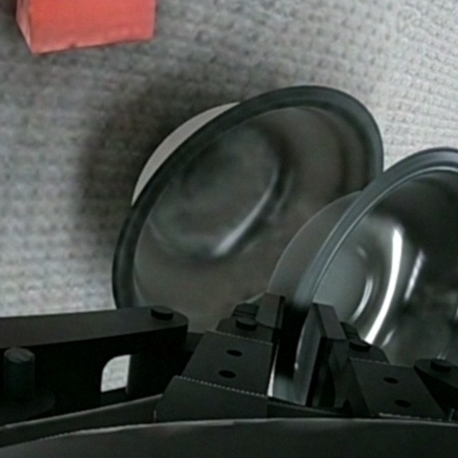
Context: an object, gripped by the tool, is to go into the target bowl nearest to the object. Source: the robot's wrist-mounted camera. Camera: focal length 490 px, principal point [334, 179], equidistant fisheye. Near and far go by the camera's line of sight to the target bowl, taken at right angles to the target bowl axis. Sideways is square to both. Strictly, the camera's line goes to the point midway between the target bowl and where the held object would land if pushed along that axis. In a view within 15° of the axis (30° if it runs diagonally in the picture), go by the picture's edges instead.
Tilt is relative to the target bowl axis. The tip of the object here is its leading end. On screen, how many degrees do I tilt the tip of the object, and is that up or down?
13.2°, up
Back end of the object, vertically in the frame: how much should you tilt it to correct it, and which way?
13.2°, down
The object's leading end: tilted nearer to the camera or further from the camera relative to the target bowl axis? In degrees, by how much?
Further, 16.2°
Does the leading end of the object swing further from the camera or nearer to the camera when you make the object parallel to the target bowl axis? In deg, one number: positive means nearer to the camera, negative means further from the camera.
16.2
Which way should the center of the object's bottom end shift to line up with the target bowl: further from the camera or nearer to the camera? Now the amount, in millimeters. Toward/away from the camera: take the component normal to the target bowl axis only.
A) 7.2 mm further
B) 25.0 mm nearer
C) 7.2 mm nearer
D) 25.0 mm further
B
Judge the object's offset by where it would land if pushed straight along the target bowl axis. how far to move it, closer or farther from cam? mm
closer, 25.0 mm
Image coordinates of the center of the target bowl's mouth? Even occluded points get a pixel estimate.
[266, 238]
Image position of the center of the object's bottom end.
[336, 289]
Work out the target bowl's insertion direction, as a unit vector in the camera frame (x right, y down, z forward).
[-0.65, -0.51, 0.56]
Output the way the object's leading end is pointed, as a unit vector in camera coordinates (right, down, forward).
[-0.68, -0.18, 0.71]
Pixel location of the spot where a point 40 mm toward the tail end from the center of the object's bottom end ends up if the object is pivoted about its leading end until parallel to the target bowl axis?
[403, 351]
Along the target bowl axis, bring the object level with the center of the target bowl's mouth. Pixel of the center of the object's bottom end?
[298, 253]
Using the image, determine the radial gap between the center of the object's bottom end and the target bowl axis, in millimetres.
25.5 mm
